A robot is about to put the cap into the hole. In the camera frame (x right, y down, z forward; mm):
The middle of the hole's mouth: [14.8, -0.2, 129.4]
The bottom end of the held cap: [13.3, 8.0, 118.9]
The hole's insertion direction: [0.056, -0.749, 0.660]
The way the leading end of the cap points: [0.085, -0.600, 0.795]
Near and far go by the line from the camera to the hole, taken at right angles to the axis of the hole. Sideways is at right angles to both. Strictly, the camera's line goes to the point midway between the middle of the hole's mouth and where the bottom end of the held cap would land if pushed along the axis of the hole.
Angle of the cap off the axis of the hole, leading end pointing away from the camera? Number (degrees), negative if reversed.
12

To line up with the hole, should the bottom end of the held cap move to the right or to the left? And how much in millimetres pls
1 mm right

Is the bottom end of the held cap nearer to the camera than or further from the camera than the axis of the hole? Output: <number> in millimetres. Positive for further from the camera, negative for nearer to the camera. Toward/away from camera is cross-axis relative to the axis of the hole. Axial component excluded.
-2
